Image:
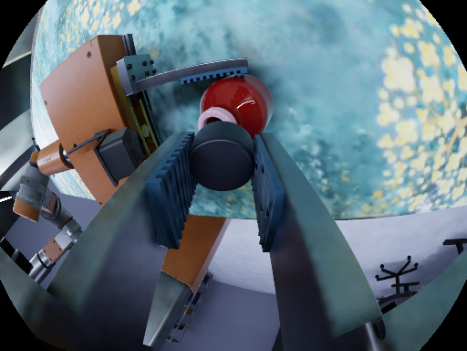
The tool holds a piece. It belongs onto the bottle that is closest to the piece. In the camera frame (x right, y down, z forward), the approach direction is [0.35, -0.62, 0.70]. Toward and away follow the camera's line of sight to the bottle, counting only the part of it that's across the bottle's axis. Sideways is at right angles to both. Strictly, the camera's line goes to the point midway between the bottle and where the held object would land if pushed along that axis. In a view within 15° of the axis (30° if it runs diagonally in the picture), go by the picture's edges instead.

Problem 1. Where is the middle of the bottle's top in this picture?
(214, 130)
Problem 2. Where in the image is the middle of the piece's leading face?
(223, 148)
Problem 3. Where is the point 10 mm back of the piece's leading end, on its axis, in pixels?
(221, 162)
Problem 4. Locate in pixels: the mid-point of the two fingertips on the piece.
(223, 157)
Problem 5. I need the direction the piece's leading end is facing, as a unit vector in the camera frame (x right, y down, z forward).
[0.01, -0.66, 0.75]
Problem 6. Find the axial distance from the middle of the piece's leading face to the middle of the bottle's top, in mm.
15 mm
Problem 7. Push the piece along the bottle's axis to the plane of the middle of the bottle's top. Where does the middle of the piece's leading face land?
(235, 132)
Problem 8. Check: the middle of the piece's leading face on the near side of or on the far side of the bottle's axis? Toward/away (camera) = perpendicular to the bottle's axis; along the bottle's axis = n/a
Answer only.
Near side
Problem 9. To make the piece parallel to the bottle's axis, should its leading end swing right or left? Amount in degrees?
Right, 16°
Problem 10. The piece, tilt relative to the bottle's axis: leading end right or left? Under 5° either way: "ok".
Left
